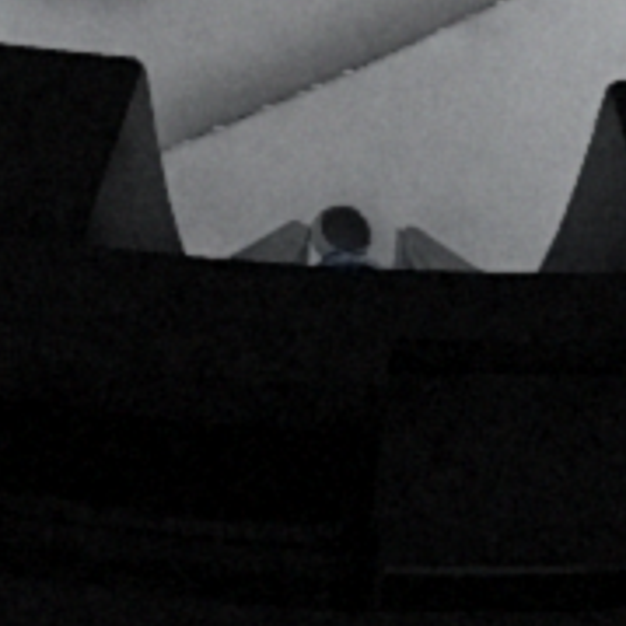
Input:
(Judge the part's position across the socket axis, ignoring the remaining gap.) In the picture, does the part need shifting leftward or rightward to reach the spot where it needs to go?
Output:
It needs shifting leftward.
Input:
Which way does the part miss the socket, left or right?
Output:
right
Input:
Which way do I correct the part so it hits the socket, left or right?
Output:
left
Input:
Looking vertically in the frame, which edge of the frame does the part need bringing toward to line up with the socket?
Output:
The top edge
